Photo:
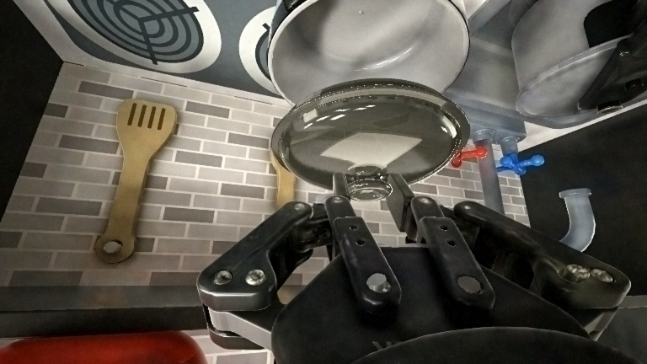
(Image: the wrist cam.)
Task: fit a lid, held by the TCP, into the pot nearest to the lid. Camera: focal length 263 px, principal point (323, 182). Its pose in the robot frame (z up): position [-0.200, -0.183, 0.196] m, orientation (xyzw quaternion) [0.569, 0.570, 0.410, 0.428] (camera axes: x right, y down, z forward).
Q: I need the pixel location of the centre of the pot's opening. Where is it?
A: (363, 76)
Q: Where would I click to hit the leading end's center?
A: (364, 140)
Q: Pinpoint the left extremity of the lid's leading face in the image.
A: (284, 146)
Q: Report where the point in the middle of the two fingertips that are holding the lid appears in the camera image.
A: (365, 186)
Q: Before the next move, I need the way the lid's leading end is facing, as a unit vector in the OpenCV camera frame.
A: [0.01, -0.92, 0.39]
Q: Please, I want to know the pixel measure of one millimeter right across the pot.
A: 1.5
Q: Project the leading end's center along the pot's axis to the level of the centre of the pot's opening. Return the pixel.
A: (363, 91)
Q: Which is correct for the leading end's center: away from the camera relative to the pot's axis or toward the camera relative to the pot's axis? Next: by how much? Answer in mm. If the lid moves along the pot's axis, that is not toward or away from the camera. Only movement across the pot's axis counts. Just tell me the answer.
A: Away, 16.0 mm
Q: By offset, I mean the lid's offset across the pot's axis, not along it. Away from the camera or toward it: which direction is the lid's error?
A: Away from the camera.
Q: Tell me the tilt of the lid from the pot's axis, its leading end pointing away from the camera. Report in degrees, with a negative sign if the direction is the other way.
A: 5
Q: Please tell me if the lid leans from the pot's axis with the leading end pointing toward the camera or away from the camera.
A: Away
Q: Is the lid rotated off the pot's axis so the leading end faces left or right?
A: Left
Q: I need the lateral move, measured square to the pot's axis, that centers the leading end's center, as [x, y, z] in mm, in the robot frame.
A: [-15.9, -2.3, 0.0]
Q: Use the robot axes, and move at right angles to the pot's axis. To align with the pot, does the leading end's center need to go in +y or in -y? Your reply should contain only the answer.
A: -y
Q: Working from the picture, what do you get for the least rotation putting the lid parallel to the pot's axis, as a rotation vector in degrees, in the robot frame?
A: [1, 5, 0]
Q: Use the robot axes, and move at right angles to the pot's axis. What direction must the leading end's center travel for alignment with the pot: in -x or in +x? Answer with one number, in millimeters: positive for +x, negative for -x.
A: -15.9
